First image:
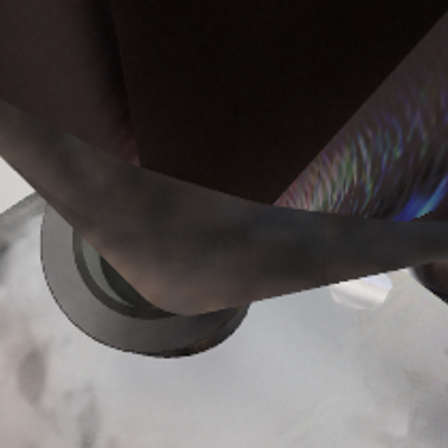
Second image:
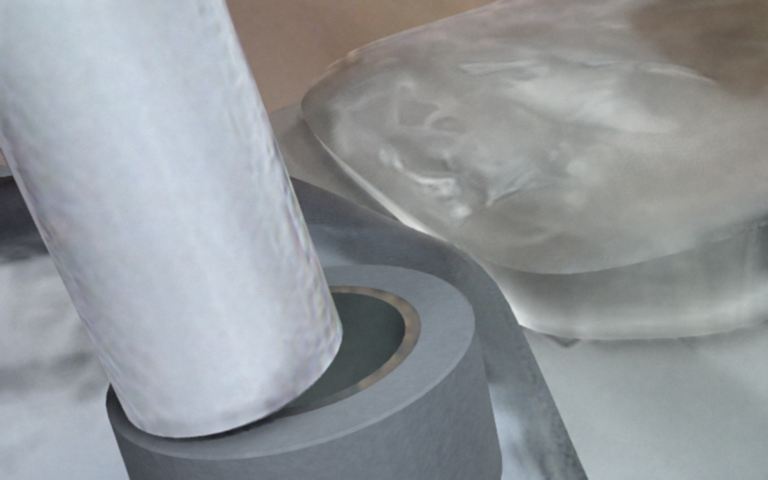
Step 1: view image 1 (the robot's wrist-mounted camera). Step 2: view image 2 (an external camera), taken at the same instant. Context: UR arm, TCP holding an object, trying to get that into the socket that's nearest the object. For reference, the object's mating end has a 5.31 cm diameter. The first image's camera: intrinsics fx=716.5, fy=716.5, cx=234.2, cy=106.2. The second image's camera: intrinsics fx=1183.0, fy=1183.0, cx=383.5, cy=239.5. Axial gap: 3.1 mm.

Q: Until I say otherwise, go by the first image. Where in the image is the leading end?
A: [190, 243]
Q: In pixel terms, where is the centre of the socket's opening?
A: [152, 234]
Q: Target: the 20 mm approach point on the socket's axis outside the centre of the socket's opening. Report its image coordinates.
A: [145, 226]
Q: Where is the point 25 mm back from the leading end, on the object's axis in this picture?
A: [192, 235]
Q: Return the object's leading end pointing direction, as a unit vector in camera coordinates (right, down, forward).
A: [-0.09, 0.29, 0.95]
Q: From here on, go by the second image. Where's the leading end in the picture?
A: [234, 366]
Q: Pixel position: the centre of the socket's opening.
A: [289, 347]
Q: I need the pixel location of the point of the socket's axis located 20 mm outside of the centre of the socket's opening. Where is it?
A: [269, 272]
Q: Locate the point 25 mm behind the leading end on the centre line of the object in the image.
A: [196, 274]
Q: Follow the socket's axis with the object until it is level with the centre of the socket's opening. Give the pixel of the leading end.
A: [237, 377]
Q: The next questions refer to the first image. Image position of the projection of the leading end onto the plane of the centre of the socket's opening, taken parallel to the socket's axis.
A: [190, 244]
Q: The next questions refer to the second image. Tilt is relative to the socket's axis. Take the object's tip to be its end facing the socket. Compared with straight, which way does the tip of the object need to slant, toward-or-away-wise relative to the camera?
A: Toward the camera
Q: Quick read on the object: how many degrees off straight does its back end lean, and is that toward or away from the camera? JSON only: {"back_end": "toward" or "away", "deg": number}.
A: {"back_end": "toward", "deg": 3}
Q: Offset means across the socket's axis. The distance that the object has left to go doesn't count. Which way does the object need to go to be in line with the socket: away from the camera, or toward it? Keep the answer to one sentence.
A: It needs to go away from the camera.
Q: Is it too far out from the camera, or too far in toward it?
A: Too far in toward the camera, 7.6 mm.
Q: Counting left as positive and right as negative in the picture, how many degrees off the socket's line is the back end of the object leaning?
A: 5°
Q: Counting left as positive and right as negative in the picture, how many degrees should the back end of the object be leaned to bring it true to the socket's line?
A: -5°
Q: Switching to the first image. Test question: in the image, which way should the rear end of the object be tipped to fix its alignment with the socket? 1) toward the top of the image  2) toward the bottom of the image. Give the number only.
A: 1
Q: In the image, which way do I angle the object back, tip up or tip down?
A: Tip down
